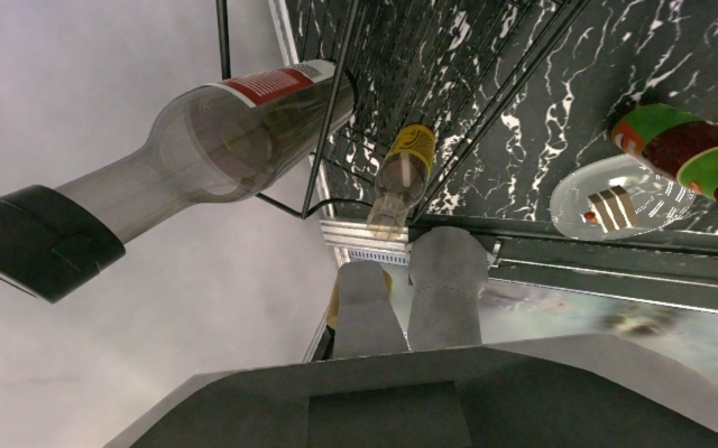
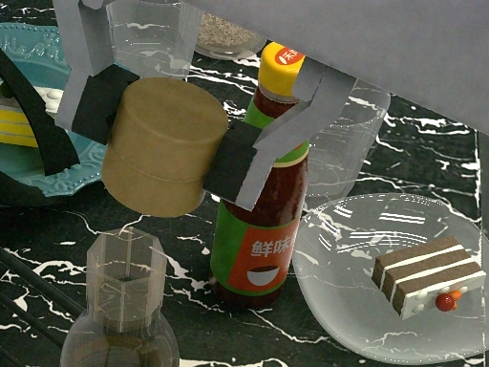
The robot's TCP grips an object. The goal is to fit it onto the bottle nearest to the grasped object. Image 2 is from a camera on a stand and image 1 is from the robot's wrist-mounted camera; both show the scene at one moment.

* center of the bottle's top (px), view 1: (384, 227)
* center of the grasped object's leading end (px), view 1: (364, 277)
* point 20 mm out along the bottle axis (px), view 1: (375, 249)
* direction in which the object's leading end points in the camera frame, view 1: [0.17, -0.74, 0.65]
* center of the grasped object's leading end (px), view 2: (152, 182)
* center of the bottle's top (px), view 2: (127, 255)
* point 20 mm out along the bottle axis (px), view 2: (130, 209)
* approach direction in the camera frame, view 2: [-0.12, 0.71, 0.69]
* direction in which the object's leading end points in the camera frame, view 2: [-0.29, 0.75, 0.59]
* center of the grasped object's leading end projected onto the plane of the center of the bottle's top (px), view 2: (145, 265)
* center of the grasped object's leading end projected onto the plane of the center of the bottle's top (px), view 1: (380, 234)
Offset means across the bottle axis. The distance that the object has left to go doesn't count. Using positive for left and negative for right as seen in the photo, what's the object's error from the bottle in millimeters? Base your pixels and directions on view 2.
-5.7 mm
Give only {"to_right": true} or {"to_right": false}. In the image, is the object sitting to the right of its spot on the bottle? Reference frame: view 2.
{"to_right": true}
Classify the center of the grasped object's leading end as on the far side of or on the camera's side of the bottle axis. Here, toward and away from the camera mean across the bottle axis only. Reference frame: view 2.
camera's side
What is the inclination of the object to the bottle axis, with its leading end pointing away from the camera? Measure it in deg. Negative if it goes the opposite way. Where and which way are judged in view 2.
-5
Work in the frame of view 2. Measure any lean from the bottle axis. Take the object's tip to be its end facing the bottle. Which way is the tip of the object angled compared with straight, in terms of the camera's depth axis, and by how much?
Toward the camera, 5°
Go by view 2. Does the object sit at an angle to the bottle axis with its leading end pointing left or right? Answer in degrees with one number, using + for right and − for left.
-10
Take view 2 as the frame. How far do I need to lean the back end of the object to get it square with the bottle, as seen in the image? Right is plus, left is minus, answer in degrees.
-10°
